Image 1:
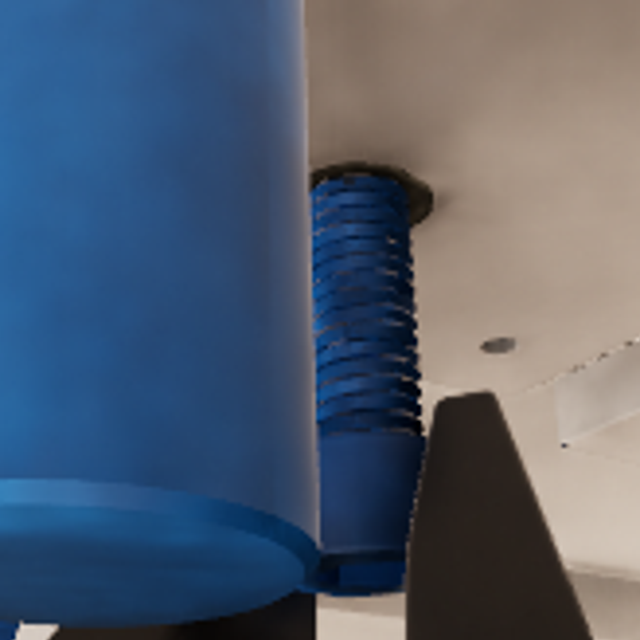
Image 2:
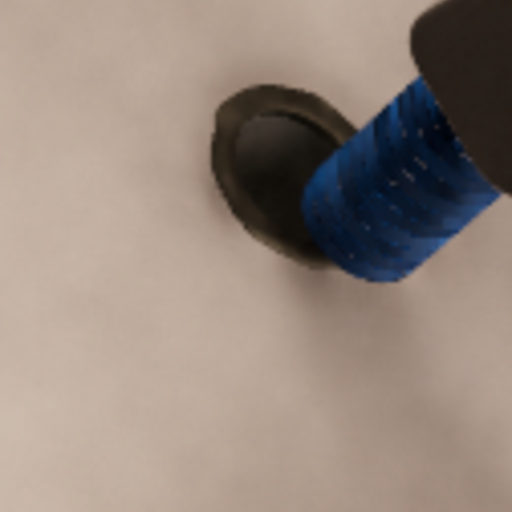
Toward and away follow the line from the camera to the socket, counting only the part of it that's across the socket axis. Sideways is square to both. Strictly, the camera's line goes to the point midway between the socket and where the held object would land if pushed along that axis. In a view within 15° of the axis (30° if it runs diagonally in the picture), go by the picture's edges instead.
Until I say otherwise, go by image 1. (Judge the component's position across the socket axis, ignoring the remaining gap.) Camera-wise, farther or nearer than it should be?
Nearer
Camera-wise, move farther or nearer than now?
Farther
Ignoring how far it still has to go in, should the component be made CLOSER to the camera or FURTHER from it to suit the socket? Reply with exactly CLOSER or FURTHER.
FURTHER
